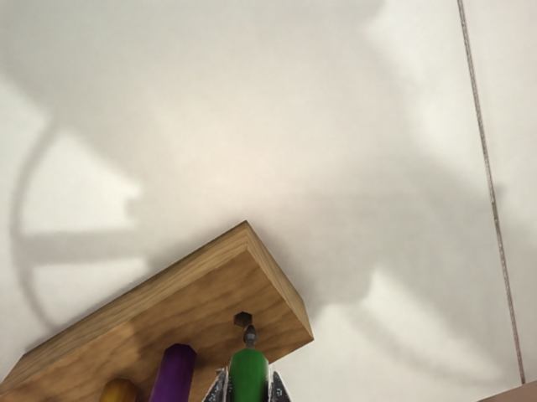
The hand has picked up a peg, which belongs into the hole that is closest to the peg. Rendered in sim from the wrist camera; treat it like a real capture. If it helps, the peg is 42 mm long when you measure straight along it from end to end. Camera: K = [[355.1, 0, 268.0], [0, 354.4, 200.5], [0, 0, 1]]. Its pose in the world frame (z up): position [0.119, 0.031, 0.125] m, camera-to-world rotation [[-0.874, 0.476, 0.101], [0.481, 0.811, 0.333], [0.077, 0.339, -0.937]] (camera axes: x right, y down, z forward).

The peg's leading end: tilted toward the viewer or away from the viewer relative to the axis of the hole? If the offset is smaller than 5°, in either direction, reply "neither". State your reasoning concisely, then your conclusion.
Leading end at (251,326)
20 mm back along its center line: (248,374)
If it were straight, that would be at (253,372)
The difference has a component of 0.9 px away from the viewer
At about 2.7 px/mm, that's 0.9 / 2.7 = 0.3 mm
Its back end leans asin(0.3 / 20) = 1° that way, so its leading end points toward the viewer
So: neither
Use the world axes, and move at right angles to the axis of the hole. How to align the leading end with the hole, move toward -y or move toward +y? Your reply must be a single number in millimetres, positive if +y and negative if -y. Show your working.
Move to the right ≈ -2.7 mm, along [-0.88, 0.48, 0.00]
Move away from the viewer ≈ -1.7 mm, along [0.48, 0.88, 0.00]
y: -2.7 × 0.48 + -1.7 × 0.88 = -2.8 mm
So: -2.8
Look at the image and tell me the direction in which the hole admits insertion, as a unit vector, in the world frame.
[0.00, 0.00, -1.00]
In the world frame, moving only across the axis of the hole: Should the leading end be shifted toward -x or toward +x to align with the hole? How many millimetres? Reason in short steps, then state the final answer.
Move to the right ≈ -2.7 mm, along [-0.88, 0.48, 0.00]
Move away from the viewer ≈ -1.7 mm, along [0.48, 0.88, 0.00]
x: -2.7 × -0.88 + -1.7 × 0.48 = 1.6 mm
So: 1.6 mm +x
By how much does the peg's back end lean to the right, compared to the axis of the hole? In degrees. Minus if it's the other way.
-4
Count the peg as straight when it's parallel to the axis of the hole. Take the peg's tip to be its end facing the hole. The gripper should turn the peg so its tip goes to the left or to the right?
So the tip goes to the left.
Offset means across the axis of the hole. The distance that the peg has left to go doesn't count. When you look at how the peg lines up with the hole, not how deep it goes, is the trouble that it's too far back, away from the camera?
Yes
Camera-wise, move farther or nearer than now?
Nearer
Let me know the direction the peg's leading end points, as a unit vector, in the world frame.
[-0.08, 0.02, -1.00]
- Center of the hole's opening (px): (243,320)
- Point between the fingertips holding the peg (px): (247,394)
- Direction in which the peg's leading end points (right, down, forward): [0.00, -0.36, 0.93]
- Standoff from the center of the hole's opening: 1.2 mm
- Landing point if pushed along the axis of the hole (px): (251,323)
